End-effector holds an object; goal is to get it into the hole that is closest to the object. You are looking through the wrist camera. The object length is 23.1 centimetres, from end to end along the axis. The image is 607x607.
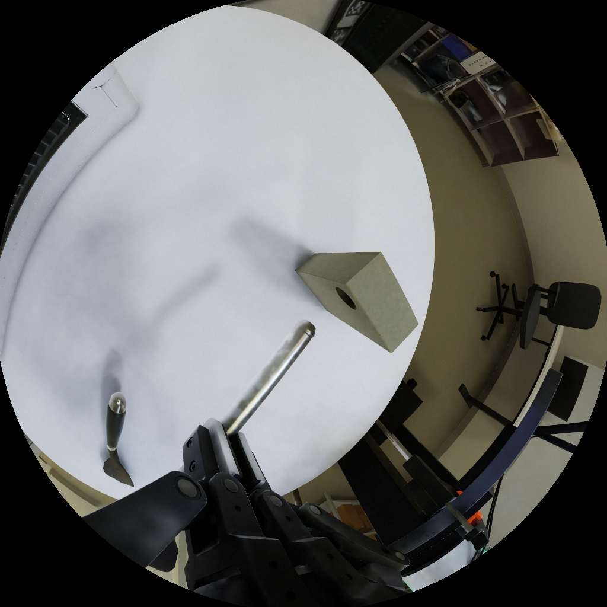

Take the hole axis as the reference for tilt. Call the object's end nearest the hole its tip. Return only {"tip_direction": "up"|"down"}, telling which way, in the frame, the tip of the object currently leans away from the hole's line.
{"tip_direction": "up"}
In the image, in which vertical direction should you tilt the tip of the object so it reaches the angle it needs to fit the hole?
Down
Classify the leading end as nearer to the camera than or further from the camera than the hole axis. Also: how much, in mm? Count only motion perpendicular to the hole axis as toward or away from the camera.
Unclear from this view: probably between 6 mm nearer and 4 mm further. A closer look or another angle would help.
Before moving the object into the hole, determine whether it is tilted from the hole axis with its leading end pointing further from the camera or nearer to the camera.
further
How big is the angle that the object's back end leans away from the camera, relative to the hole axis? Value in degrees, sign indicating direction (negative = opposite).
-16
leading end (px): (310, 322)
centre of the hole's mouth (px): (345, 298)
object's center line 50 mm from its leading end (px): (249, 403)
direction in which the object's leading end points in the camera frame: [0.57, -0.74, 0.36]
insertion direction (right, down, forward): [0.75, -0.65, 0.07]
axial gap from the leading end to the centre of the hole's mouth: 22 mm
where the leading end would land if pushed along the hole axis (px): (341, 294)
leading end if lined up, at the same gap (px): (314, 326)
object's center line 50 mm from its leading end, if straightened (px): (238, 383)
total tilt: 20°
